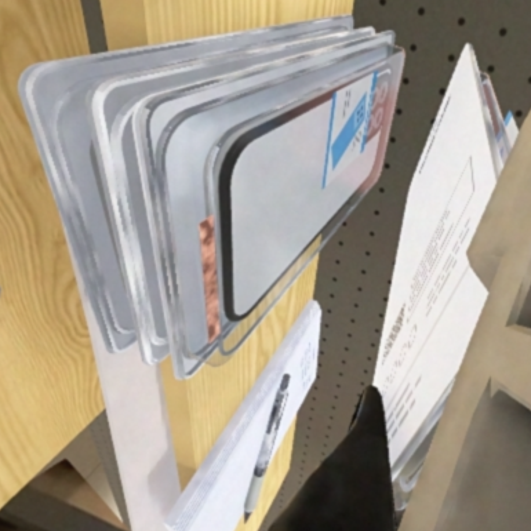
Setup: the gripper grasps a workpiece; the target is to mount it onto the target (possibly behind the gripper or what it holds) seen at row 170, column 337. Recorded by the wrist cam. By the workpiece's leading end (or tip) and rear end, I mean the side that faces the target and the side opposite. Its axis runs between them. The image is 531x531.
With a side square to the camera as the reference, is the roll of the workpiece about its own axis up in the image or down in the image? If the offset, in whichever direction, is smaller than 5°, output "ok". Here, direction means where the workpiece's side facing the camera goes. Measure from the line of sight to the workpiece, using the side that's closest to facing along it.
Down

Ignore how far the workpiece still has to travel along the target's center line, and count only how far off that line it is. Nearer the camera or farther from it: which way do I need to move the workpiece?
Farther from it.

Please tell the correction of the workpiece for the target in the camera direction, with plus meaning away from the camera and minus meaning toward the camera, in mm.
+9.7 mm

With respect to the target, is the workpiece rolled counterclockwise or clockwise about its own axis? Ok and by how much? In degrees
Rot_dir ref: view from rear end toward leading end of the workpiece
Counterclockwise, 1°

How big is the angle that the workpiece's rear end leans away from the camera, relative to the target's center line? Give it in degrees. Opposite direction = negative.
+12

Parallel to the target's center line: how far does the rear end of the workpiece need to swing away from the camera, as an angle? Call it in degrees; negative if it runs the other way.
-12
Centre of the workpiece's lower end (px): x=426, y=202
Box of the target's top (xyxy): [192, 47, 408, 385]
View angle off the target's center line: 71°
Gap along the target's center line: 46.3 mm
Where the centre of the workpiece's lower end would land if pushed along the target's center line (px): x=330, y=169
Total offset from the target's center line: 9.7 mm
